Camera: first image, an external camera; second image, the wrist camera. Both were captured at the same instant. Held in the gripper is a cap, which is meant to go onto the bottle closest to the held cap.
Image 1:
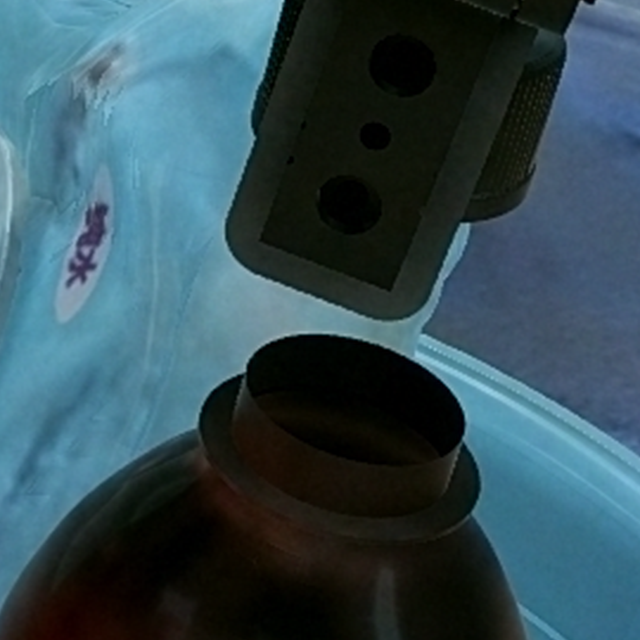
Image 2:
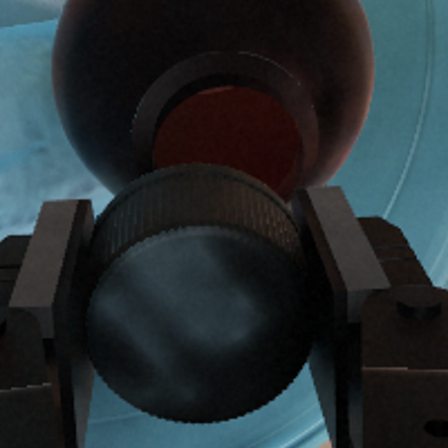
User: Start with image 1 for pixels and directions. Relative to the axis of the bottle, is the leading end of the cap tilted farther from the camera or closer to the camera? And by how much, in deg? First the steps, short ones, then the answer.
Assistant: If it were straight, the cap would be seen about 64° from end-on
It's seen about 64° from end-on
Its back end leans 64 - 64 = 0°
Answer: 0°

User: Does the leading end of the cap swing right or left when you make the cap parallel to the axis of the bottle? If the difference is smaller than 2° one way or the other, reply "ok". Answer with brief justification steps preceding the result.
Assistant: Leading end at (389, 150)
10 mm back along its center line: (413, 68)
If it were straight, that would be at (413, 68)
The difference has a component of 0.5 px left
At about 9.49 px/mm, that's 0.5 / 9.49 = 0.1 mm
Its back end leans asin(0.1 / 10) = 1° that way, so its leading end points right
Answer: ok

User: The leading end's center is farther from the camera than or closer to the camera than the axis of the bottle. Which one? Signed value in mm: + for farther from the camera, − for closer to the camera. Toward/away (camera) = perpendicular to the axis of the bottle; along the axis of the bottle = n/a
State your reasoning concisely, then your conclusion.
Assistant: Image 1: leading end at (389, 150), bottle at (340, 448)
Image 2: leading end at (196, 262), bottle at (225, 142)
Let g be the gap along the axis, d the offset away from image 1's camera, and s the offset to the right in image 1
s ≈ -4.1 mm
In image 1 it looks 31.9 mm out along the axis: 0.85 g + 0.53 d = 31.9
In image 2 it looks -6.8 mm across the axis (right is positive): -0.99 d + 0.1 s = -6.8
Solving: g = 33.5 mm, d = 6.5 mm
Answer: 6.5
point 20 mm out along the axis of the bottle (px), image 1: (386, 296)
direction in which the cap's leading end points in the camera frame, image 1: [-0.21, 0.88, 0.43]
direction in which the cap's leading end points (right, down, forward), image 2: [-0.02, -0.34, 0.94]
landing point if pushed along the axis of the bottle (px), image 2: (189, 166)
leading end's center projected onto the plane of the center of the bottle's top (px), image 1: (314, 408)
